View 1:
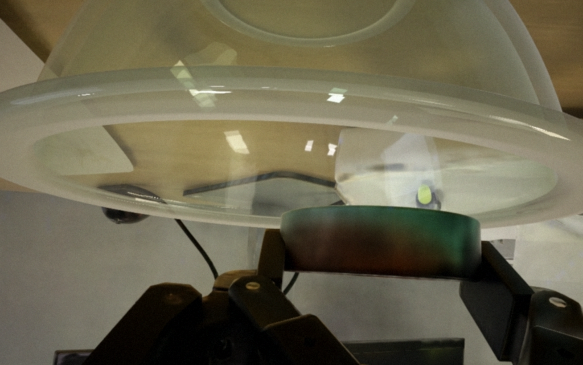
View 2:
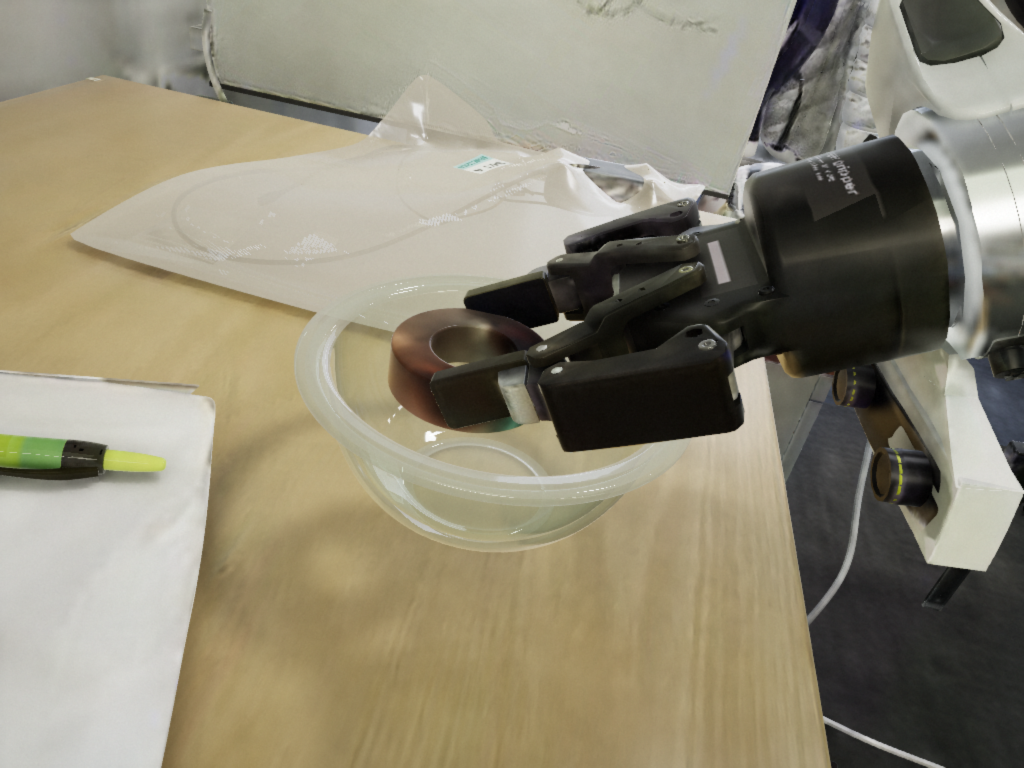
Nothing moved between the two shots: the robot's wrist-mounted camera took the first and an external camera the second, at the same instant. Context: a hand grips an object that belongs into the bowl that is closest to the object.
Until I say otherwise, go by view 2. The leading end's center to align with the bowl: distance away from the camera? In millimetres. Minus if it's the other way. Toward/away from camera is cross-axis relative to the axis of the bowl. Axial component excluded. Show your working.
View 2: leading end at (467, 385), bowl at (501, 360)
View 1: leading end at (377, 219), bowl at (292, 203)
Let g be the gap along the axis, d the offset away from view 2's camera, and s the offset to the right in view 2
s ≈ -12.4 mm
In view 2 it looks -12.9 mm out along the axis: 0.86 g + 0.52 d + 0.01 s = -12.9
In view 1 it looks 29.2 mm across the axis (right is positive): -1.0 d - 0.06 s = 29.2
Solving: g = 2.4 mm, d = -28.5 mm
=> +28.5
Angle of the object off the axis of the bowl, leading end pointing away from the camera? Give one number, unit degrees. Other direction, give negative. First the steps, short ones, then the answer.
If it were straight, the object would be seen about 57° from end-on
It's seen about 57° from end-on
Its back end leans 57 - 57 = 0°
=> 0
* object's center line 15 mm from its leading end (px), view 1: (376, 264)
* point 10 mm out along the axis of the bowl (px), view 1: (290, 234)
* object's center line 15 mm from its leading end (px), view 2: (472, 355)
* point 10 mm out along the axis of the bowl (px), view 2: (504, 341)
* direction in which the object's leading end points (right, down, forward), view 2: [-0.16, 0.83, 0.54]
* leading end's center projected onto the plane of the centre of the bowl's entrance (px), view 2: (466, 390)
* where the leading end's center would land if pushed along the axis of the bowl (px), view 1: (377, 213)
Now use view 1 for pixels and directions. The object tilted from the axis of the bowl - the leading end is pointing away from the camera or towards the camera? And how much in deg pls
0°
